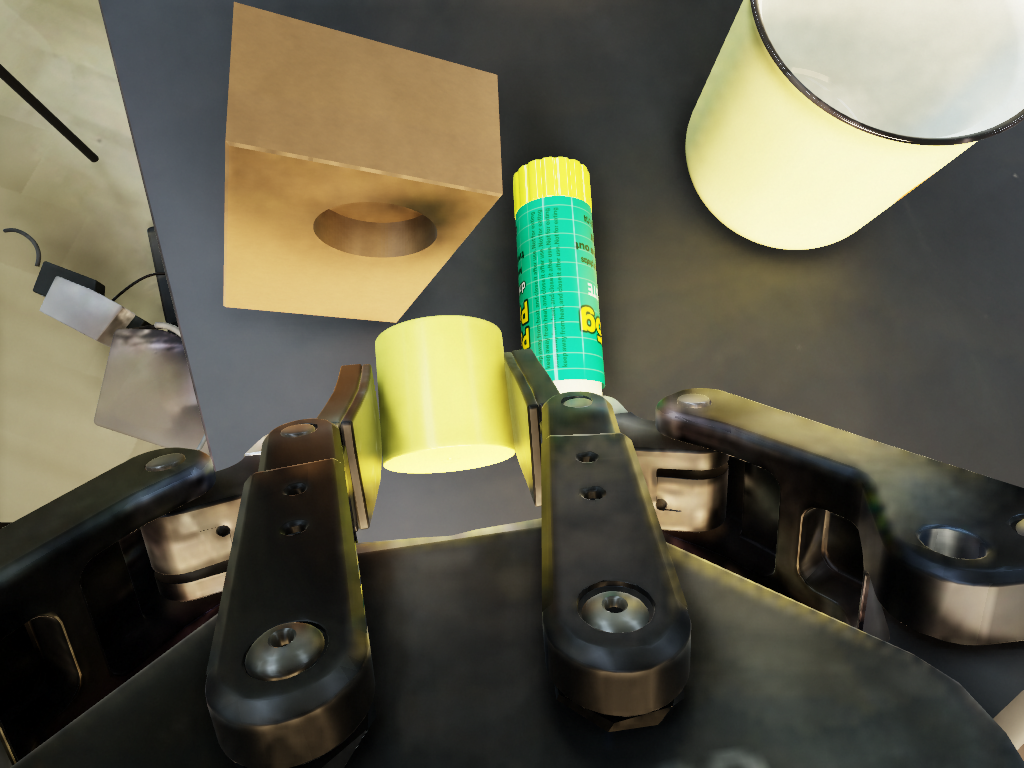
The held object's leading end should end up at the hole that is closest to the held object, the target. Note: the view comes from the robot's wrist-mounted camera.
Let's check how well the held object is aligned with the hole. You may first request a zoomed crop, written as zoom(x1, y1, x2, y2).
zoom(240, 100, 700, 560)
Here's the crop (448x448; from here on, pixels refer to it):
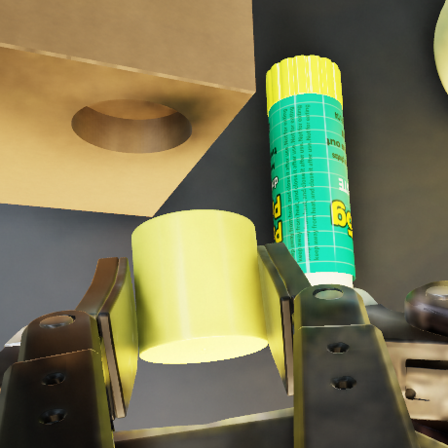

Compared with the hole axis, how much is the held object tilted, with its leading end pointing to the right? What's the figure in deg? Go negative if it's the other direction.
-3.5

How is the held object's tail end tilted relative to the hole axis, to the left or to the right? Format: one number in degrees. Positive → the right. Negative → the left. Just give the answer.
3.5

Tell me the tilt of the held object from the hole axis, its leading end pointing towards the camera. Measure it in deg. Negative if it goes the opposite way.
-5.3

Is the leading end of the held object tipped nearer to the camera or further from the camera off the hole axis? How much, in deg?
5.3° further

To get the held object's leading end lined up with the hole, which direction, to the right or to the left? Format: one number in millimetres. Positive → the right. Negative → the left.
-16

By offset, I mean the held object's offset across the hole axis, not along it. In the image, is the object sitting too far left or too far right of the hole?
Right

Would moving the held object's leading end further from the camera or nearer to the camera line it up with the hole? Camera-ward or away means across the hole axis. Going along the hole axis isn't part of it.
further
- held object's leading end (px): (194, 234)
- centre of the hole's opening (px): (132, 128)
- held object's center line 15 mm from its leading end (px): (199, 292)
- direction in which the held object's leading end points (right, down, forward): [-0.12, -0.95, 0.29]
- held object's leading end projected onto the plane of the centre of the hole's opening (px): (191, 102)
